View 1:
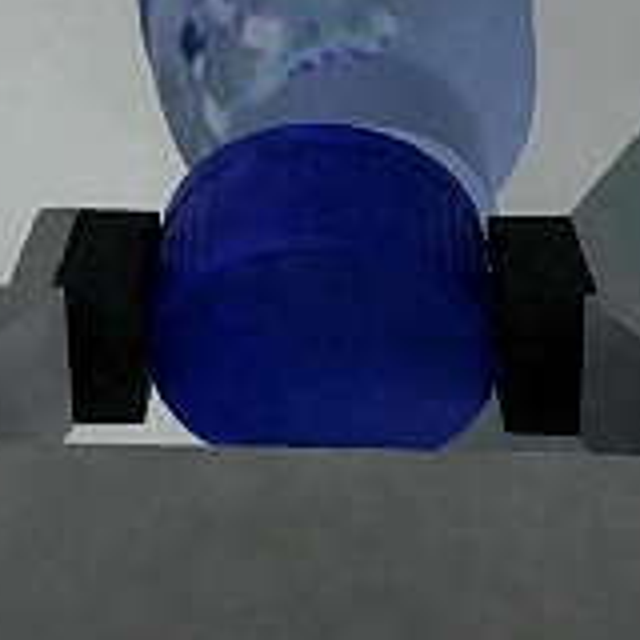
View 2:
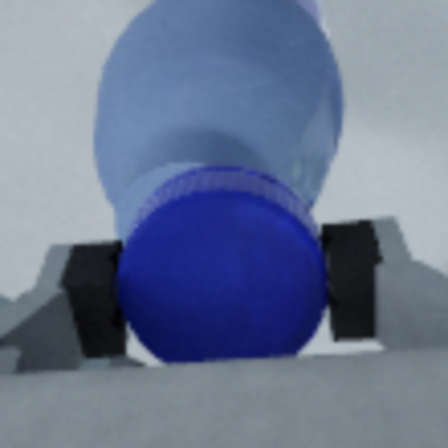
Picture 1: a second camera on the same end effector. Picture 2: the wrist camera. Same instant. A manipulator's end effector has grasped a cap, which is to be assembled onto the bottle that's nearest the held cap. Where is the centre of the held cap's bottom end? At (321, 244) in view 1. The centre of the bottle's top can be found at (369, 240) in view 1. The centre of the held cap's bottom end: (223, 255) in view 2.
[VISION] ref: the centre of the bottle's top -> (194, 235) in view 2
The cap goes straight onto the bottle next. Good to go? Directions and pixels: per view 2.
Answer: Not yet. Swing the cap's tail end 11° away from the camera, pivoting on its leading end. Move the cap 6.9 mm left and 1.3 mm toward the camera. Then slide it straight on.
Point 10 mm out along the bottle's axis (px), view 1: (377, 294)
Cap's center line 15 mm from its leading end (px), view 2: (221, 285)
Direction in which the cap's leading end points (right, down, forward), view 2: [0.08, -0.30, 0.95]
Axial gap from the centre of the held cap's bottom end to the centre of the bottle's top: 4.3 mm
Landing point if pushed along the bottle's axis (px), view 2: (225, 245)
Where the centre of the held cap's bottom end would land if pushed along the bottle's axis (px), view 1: (320, 222)
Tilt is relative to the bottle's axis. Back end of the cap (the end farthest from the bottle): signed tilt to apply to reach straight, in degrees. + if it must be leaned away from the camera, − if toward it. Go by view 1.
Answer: -10°
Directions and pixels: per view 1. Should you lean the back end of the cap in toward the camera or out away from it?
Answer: toward
